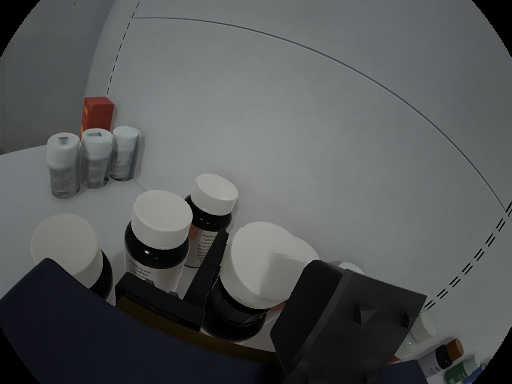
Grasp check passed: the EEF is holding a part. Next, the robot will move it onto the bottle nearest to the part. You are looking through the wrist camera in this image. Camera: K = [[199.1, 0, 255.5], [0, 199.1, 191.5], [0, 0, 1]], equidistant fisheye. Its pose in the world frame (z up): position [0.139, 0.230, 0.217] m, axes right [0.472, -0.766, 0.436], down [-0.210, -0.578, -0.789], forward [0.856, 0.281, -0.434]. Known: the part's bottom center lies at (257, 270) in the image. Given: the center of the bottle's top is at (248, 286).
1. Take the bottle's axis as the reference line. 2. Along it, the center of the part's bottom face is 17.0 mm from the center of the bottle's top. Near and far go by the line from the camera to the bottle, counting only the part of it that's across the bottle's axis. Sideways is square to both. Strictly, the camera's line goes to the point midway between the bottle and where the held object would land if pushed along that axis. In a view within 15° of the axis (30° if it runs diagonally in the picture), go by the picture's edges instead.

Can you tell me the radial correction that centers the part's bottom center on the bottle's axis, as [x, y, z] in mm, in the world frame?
[0.0, -2.0, 0.0]
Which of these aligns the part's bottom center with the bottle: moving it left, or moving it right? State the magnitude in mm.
Right, 1.9 mm
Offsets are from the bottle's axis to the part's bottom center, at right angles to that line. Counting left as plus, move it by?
-1.9 mm
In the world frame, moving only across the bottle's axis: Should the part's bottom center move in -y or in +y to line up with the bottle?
-y
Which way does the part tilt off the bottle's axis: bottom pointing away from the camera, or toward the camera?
Away
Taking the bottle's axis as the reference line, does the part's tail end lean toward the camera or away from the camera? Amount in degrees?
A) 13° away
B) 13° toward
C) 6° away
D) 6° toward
B
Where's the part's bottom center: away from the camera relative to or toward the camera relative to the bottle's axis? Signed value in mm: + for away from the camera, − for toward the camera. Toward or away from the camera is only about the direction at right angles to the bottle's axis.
0.1
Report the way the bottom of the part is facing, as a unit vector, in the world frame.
[0.23, 0.13, -0.97]
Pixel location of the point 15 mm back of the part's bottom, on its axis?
(269, 260)
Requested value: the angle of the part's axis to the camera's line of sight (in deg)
33°
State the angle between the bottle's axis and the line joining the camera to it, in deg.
40°
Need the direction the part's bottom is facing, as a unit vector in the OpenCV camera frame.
[-0.42, 0.64, 0.65]
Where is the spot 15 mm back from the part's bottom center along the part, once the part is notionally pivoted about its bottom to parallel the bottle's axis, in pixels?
(269, 254)
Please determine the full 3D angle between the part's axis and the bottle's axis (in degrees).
15°
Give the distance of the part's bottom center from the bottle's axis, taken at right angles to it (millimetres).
2.0 mm
